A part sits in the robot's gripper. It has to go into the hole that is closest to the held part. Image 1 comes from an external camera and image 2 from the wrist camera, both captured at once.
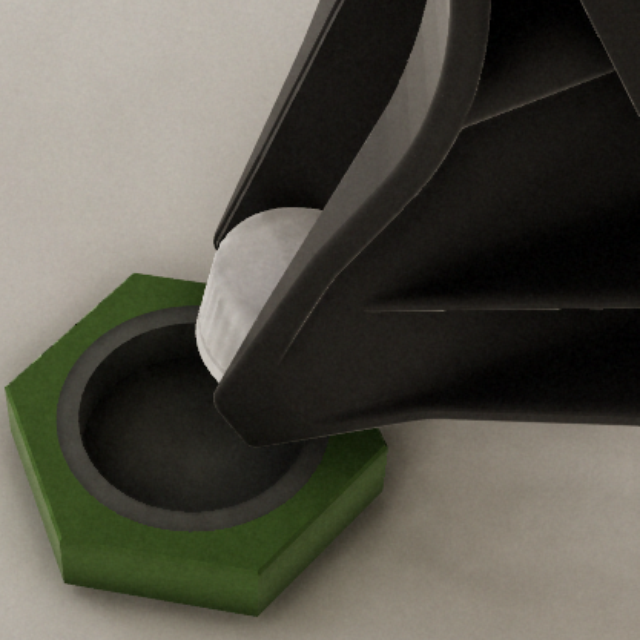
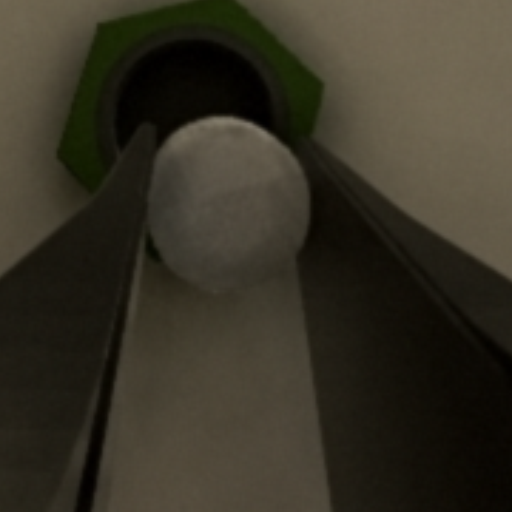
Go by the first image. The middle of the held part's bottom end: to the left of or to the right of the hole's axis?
right
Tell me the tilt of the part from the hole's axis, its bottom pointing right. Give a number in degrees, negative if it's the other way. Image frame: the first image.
-10
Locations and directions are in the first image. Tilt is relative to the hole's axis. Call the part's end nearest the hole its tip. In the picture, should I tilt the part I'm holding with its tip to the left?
No
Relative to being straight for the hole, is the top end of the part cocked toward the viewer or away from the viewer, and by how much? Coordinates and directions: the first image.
Away from the viewer, 4°
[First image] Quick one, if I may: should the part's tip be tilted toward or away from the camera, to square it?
Away
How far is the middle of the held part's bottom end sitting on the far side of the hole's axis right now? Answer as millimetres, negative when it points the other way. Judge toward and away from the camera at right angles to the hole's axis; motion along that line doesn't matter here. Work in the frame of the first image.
6.6
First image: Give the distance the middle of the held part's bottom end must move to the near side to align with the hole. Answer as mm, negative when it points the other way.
6.6
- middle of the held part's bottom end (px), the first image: [291, 341]
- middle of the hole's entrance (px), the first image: [193, 414]
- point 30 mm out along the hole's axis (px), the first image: [191, 289]
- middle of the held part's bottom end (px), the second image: [221, 192]
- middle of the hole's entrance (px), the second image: [192, 118]
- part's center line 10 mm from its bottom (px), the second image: [227, 204]
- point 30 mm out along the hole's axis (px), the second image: [195, 100]
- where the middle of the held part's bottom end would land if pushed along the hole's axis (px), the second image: [218, 192]
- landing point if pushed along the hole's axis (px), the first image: [289, 380]
